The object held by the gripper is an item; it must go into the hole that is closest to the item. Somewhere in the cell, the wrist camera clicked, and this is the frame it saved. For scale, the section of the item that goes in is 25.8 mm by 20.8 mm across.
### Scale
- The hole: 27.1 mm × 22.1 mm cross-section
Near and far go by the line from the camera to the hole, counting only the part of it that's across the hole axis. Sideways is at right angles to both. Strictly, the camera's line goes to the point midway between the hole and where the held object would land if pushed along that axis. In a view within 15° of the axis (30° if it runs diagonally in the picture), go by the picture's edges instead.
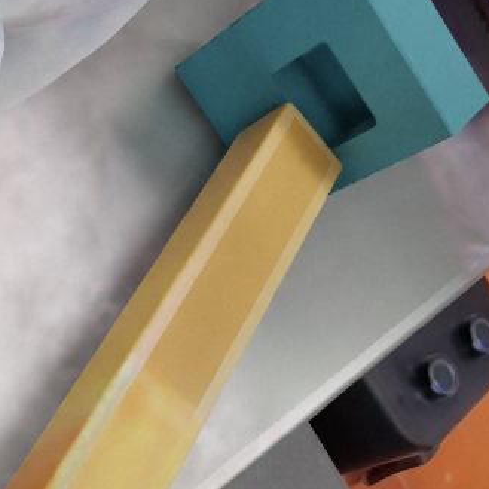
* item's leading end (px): (291, 147)
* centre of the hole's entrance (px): (323, 99)
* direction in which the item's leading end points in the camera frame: [0.45, -0.70, 0.55]
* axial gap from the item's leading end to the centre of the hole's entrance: 3.2 mm
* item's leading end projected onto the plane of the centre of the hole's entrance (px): (297, 142)
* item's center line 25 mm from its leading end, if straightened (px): (243, 190)
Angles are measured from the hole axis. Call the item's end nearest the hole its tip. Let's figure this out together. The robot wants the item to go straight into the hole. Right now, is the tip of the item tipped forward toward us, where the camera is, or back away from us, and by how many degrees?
Back away from us, 6.2 degrees.
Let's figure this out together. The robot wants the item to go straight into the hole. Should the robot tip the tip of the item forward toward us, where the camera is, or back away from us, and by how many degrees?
Forward toward us, 6.2 degrees.
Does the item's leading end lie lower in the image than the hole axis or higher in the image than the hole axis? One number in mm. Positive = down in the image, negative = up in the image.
4.3
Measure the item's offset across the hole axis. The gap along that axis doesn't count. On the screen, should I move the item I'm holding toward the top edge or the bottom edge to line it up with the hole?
top
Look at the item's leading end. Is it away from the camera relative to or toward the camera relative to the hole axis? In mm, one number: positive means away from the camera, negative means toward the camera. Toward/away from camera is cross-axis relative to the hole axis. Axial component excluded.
16.9
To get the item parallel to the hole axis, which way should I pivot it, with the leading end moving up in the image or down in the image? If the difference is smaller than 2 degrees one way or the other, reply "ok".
down
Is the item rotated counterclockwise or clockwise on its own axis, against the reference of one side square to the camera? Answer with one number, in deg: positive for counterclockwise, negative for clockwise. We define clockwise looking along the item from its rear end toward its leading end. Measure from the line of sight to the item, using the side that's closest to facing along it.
-23.8
